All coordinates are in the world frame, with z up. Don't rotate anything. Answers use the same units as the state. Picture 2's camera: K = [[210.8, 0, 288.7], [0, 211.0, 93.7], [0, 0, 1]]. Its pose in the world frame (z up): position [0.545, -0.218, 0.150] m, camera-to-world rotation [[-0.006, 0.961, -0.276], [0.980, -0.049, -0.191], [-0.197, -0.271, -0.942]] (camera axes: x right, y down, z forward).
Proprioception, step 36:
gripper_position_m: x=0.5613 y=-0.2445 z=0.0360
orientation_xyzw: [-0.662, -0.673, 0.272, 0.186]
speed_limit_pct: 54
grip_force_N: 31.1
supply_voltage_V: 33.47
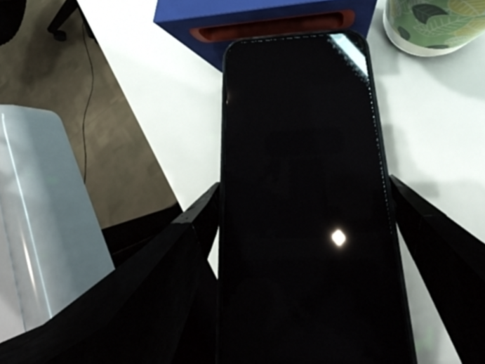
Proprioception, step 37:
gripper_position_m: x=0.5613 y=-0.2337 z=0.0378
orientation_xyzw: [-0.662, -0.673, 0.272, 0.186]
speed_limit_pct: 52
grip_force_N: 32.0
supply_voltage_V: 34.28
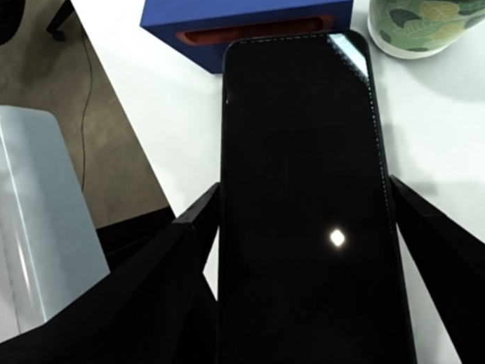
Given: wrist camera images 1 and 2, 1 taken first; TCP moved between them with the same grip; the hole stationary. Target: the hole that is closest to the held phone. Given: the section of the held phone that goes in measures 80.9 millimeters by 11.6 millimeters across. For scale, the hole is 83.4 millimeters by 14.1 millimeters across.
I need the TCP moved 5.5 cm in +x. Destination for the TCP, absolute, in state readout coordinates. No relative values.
x=0.6163 y=-0.2337 z=0.0378

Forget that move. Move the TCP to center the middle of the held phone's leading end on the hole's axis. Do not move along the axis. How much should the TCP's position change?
x=0.0000 y=-0.0244 z=0.0030
